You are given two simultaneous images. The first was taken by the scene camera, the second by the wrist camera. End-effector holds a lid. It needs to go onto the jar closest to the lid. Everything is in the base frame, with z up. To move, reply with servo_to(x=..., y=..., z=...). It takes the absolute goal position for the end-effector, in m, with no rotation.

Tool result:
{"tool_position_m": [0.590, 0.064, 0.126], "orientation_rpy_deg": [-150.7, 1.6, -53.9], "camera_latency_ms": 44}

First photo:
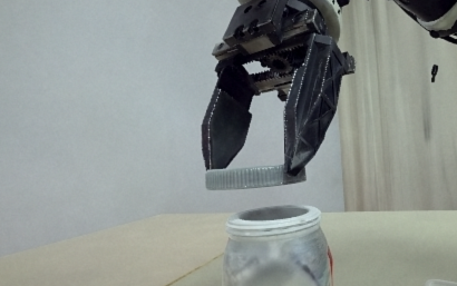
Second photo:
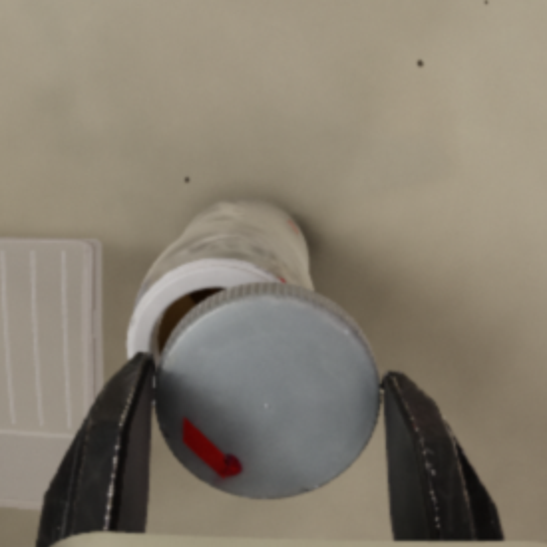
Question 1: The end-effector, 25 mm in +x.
servo_to(x=0.615, y=0.064, z=0.126)
